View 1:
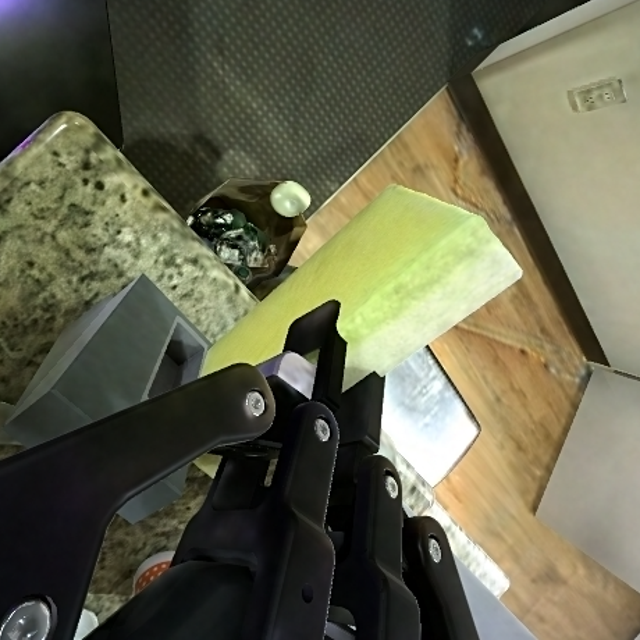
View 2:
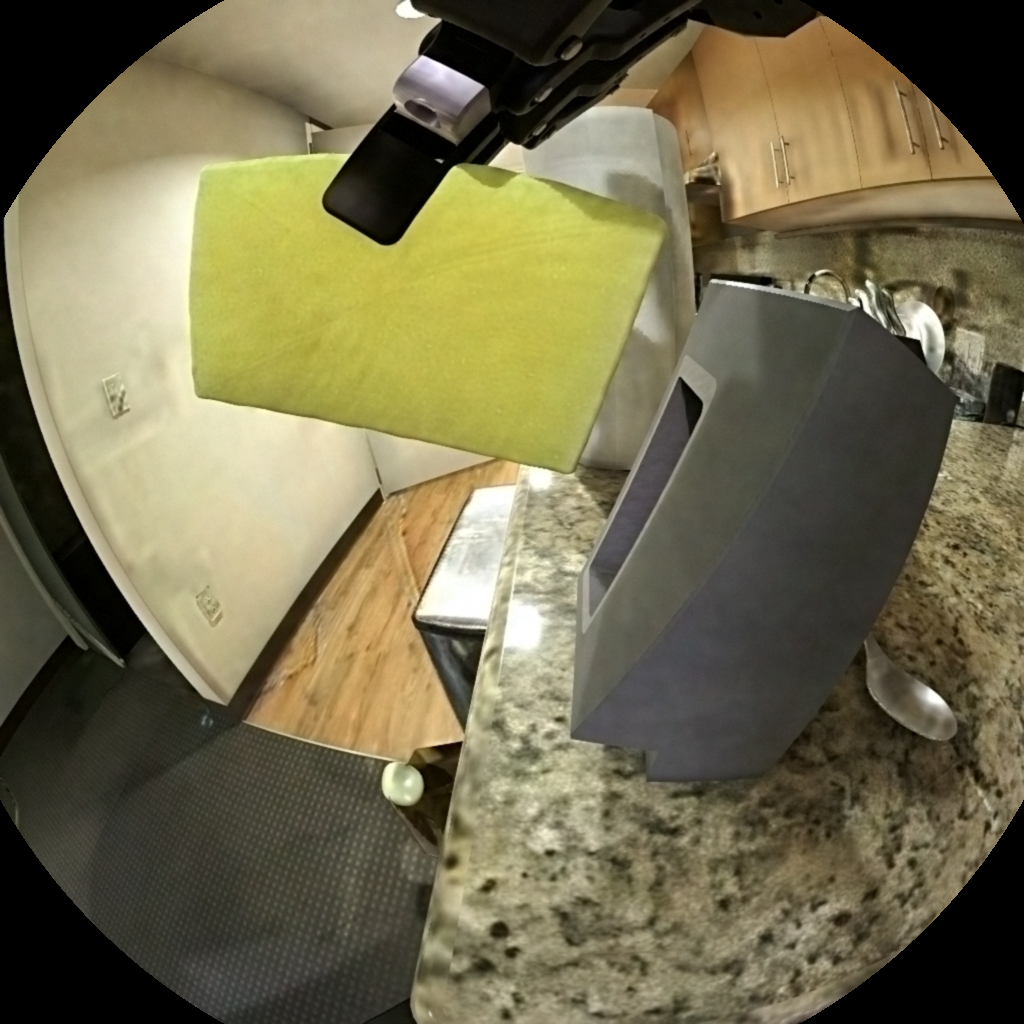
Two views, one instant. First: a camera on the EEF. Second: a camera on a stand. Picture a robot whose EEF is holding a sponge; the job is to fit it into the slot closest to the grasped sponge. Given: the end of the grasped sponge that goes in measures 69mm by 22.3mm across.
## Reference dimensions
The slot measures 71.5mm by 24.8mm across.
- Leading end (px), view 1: (212, 409)
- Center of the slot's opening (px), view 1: (180, 368)
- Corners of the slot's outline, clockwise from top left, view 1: (177, 320), (204, 348), (184, 432), (146, 397)
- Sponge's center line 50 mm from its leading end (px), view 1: (298, 338)
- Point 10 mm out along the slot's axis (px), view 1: (194, 358)
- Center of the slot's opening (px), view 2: (635, 505)
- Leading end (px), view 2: (615, 348)
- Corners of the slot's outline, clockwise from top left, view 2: (679, 375), (705, 405), (589, 620), (589, 567)
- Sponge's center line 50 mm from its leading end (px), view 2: (420, 298)
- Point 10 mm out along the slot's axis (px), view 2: (602, 495)
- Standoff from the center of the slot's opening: 19.5 mm
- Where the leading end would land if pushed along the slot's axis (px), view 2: (684, 374)
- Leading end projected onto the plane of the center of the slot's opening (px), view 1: (179, 429)
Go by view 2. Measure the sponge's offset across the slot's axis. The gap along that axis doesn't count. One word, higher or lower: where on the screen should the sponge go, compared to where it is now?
lower
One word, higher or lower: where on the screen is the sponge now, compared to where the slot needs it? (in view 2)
higher
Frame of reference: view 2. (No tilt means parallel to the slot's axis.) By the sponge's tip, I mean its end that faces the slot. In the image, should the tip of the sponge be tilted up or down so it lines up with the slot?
down
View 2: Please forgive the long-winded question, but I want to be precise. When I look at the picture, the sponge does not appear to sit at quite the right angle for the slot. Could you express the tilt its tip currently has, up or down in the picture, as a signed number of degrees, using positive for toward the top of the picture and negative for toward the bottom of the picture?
+2°
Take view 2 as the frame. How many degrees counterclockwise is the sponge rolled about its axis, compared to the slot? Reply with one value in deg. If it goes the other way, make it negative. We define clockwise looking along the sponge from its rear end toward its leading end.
-2
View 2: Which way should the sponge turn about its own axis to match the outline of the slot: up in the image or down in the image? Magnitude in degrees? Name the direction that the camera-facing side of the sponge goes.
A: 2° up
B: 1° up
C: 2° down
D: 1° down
A
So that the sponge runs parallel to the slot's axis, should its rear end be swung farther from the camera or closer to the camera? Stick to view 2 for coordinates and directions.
Farther
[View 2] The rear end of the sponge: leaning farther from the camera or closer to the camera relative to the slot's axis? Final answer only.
Closer
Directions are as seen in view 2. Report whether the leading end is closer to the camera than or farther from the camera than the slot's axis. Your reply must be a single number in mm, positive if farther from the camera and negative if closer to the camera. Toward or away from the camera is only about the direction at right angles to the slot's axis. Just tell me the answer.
-3.1
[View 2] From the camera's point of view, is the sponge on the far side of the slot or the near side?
The near side
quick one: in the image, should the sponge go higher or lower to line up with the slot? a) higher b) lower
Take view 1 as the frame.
a
